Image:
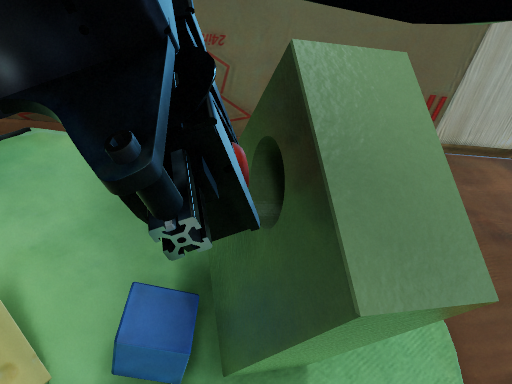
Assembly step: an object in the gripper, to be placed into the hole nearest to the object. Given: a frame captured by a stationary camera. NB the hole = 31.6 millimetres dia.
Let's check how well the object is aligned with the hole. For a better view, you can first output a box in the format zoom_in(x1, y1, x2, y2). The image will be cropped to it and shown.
zoom_in(140, 50, 370, 280)
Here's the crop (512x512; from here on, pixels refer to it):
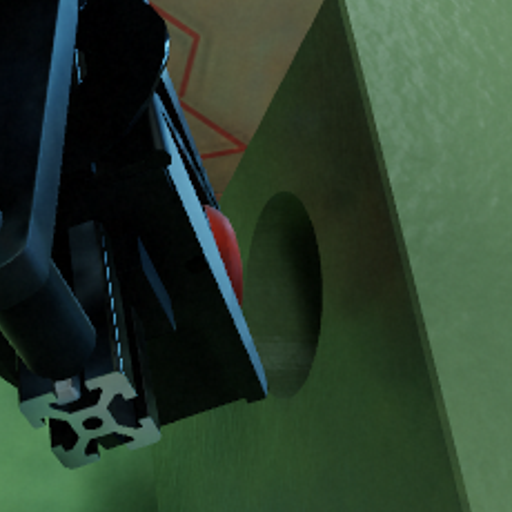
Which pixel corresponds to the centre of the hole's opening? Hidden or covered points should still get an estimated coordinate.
[280, 295]
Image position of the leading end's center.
[239, 265]
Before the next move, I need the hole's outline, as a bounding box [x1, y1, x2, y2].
[245, 191, 322, 399]
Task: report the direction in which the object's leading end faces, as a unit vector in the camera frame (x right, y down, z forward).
[0.98, -0.14, 0.15]
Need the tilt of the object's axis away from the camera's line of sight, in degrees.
82°
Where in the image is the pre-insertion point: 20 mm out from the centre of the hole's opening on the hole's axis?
[152, 295]
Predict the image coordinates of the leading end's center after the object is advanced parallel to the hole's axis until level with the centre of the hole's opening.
[302, 266]
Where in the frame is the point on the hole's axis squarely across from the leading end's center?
[220, 295]
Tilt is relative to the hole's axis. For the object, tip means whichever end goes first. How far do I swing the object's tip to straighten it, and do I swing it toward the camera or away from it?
11°, away from the camera
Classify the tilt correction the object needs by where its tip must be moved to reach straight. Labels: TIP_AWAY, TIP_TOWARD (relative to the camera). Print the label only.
TIP_AWAY
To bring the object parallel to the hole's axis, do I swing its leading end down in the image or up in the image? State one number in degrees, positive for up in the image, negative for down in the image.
-8
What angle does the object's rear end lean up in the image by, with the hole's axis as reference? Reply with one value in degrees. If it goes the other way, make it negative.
-8
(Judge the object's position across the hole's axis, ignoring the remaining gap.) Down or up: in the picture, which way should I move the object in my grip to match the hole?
down
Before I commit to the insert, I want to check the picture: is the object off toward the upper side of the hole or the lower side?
It's off toward the upper side in the picture.
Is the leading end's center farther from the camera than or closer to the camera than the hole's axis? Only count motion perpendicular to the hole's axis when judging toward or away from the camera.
closer
